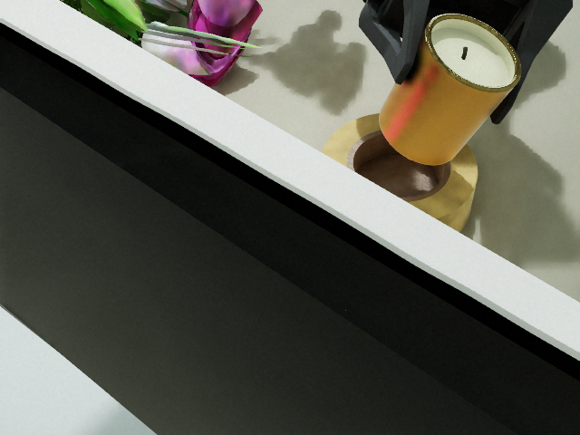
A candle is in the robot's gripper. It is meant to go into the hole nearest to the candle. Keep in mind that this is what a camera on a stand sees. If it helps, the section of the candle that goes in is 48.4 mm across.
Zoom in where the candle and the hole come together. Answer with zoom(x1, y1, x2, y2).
zoom(250, 0, 540, 290)
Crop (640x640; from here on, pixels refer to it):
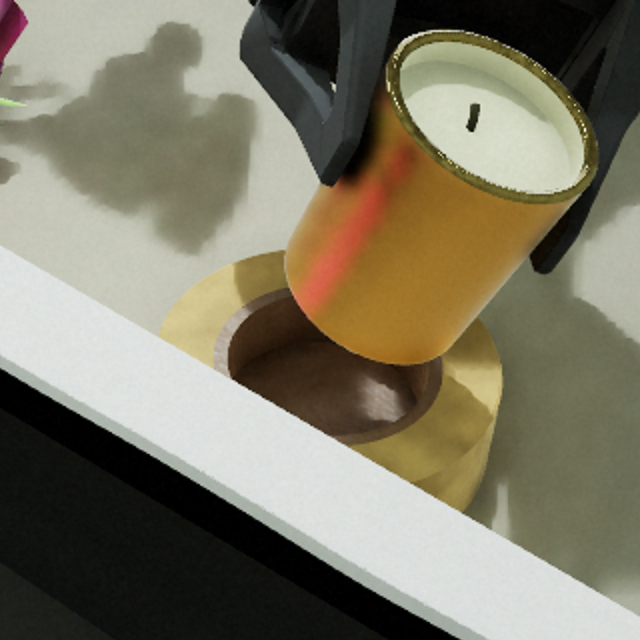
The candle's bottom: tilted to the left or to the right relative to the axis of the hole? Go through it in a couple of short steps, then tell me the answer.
Bottom at (369, 293)
50 mm back along its center line: (467, 151)
If it were straight, that would be at (392, 129)
The difference has a component of 77.8 px to the right
At about 4.49 px/mm, that's 77.8 / 4.49 = 17.3 mm
Its back end leans asin(17.3 / 50) = 20° that way, so its bottom points to the left
Final answer: left
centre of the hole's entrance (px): (327, 361)
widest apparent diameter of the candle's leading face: 190 px
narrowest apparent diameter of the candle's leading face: 123 px
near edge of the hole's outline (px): (317, 434)
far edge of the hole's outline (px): (337, 294)
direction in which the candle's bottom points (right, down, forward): [-0.34, 0.57, 0.75]
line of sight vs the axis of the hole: 46°
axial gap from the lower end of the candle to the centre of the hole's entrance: 24.5 mm
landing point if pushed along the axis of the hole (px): (359, 364)
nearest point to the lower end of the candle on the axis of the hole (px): (336, 290)
